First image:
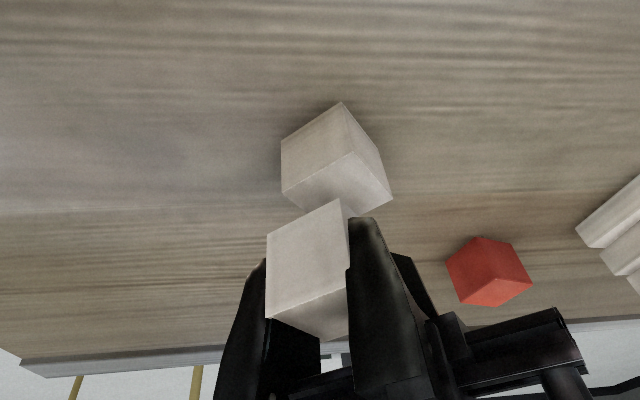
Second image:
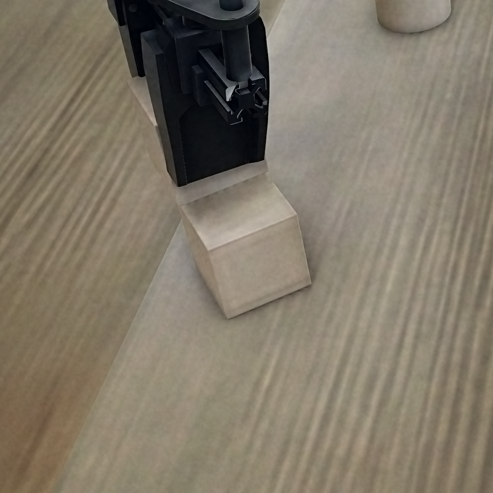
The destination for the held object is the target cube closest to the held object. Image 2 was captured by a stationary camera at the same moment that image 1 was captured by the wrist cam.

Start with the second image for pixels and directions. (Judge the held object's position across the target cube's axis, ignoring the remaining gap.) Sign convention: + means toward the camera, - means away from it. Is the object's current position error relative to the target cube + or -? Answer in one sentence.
The error is -.
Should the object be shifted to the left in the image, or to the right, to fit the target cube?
It should be shifted to the right.
